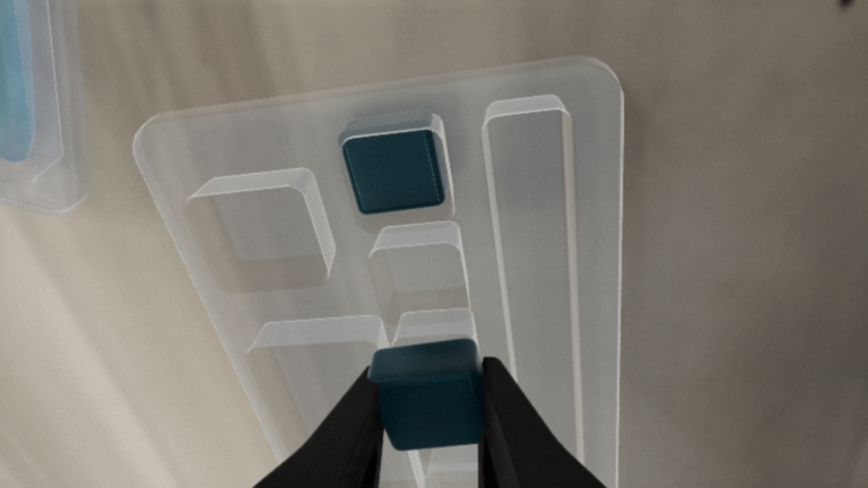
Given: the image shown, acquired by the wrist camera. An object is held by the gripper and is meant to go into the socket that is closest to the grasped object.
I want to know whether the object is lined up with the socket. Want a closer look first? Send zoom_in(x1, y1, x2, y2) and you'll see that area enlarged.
zoom_in(320, 230, 560, 470)
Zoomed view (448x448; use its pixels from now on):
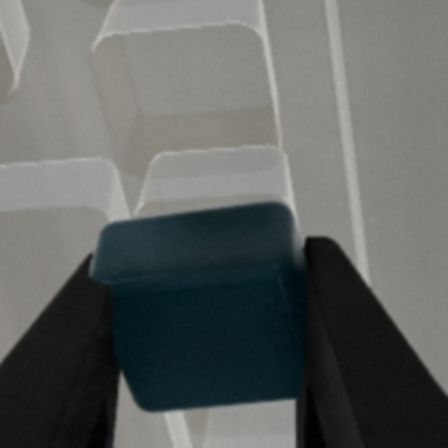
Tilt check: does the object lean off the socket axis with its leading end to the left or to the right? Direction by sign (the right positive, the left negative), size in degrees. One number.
-0.8
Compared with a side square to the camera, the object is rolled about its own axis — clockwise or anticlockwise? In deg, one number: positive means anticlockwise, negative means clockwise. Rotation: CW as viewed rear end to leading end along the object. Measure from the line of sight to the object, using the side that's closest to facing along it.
16.6
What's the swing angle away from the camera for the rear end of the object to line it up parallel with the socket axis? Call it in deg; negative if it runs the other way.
0.5
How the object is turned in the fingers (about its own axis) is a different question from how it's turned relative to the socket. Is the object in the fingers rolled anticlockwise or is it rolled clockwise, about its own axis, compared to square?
Anticlockwise
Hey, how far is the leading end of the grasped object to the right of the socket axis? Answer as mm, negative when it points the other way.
5.7
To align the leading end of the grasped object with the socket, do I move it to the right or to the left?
Left
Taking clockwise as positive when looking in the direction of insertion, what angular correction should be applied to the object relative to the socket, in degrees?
4.2°
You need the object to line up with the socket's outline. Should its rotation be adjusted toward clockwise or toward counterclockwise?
It should be adjusted toward clockwise.
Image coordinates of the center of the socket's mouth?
(187, 105)
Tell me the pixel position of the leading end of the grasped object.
(214, 273)
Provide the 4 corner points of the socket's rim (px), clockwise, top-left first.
(83, 38), (262, 22), (285, 168), (121, 179)
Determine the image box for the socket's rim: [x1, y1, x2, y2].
[83, 22, 285, 179]
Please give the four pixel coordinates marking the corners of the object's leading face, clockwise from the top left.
(96, 215), (290, 189), (325, 328), (147, 347)
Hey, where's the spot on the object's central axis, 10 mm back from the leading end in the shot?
(208, 348)
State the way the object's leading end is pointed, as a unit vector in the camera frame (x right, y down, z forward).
[0.06, -0.54, 0.84]
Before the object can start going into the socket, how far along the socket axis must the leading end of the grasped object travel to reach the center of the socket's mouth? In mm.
28.5 mm
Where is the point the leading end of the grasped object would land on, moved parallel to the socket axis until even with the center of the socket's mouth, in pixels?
(231, 109)
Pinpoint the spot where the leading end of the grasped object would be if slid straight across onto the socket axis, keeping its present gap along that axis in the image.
(161, 268)
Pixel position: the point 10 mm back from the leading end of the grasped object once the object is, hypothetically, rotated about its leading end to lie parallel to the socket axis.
(206, 348)
